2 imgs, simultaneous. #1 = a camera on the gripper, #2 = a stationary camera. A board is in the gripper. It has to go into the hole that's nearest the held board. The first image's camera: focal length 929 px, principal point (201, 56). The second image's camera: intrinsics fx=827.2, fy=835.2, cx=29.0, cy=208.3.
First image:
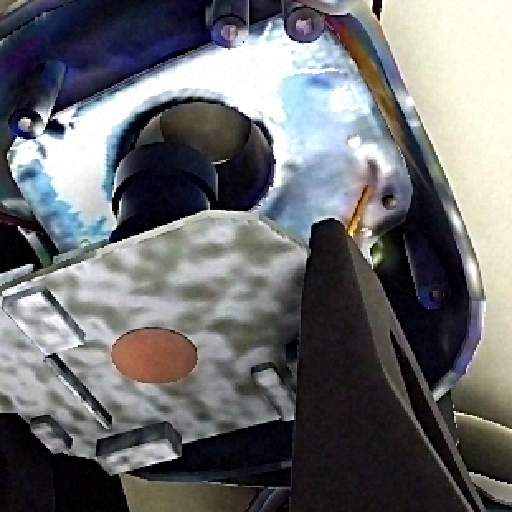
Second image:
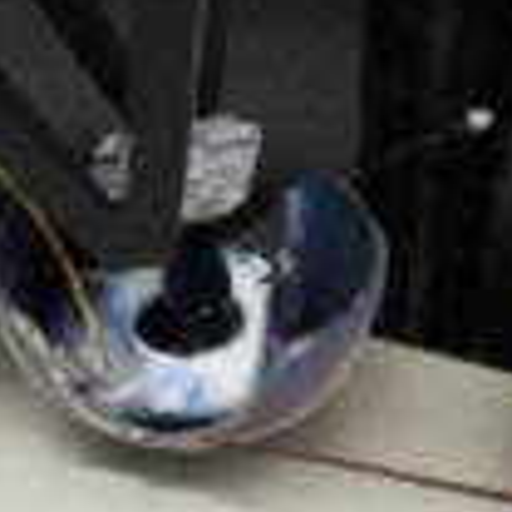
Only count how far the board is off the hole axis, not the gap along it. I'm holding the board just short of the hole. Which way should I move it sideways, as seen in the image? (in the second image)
Left.
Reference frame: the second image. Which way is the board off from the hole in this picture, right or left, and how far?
Right, 4.1 mm
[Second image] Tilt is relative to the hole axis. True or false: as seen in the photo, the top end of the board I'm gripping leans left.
True
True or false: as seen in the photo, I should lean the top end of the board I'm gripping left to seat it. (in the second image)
False
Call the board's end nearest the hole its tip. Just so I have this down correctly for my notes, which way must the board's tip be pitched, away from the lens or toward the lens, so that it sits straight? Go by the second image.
Away
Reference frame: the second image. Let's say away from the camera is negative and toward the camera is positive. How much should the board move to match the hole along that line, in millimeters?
+3.5 mm
